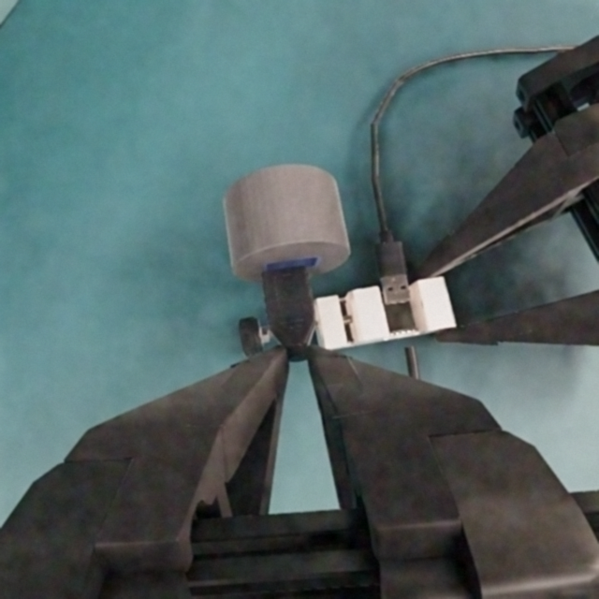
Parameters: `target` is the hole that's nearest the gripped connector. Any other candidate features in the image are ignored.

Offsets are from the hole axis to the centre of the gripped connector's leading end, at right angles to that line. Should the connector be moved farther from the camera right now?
No

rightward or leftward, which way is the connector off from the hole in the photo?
leftward

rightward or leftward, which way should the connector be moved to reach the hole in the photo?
rightward

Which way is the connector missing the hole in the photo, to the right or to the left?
It's missing it to the left.

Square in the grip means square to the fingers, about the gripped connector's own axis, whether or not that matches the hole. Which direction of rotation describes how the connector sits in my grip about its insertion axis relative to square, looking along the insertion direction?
Clockwise

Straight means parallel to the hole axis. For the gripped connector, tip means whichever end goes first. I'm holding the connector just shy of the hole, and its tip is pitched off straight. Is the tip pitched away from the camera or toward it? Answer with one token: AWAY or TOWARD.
AWAY

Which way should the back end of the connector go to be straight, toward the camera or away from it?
Away from the camera, by 11°.

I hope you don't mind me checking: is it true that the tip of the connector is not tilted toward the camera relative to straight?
Yes
